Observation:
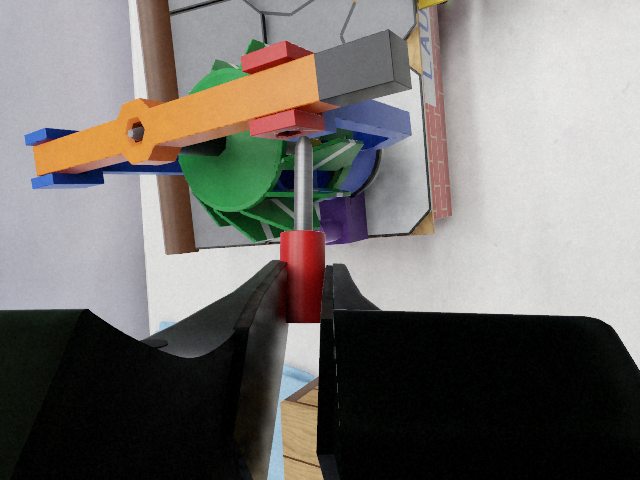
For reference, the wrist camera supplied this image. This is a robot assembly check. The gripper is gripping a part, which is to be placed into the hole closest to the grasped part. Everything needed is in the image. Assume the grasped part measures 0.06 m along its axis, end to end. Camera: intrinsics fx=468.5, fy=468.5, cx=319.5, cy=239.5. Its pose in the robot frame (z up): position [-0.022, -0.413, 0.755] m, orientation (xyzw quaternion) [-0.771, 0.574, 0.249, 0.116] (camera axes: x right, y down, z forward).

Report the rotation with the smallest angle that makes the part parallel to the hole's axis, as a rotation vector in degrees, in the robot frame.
[5, -12, 0]
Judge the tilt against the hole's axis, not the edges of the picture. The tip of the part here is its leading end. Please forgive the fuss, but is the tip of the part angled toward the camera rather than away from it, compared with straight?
No
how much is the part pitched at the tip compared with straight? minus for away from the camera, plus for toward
-11°
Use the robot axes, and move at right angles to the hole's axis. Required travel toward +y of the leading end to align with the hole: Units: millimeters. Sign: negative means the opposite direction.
4.1
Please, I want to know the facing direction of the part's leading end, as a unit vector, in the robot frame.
[0.90, 0.37, -0.22]
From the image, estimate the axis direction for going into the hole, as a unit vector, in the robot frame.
[0.92, 0.38, 0.01]
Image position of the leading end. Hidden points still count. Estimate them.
[303, 137]
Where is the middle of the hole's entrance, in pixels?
[288, 133]
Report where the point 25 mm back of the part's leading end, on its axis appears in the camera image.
[303, 212]
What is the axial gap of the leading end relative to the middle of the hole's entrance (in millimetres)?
1.9
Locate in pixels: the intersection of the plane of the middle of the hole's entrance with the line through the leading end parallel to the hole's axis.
[303, 131]
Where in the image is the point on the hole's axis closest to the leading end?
[289, 139]
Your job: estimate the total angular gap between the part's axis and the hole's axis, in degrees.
13
